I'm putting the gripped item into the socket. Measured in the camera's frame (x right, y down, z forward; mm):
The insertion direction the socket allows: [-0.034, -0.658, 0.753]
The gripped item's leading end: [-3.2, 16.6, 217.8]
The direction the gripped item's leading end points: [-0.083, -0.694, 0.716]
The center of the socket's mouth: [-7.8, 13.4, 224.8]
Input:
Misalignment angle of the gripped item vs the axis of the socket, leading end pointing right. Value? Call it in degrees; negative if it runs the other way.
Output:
-3

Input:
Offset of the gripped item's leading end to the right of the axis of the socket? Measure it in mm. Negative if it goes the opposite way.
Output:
4.4

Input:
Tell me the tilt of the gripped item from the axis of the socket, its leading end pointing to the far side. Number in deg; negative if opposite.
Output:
-3

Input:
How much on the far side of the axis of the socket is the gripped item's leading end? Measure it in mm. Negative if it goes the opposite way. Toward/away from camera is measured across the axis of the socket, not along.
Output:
-2.3
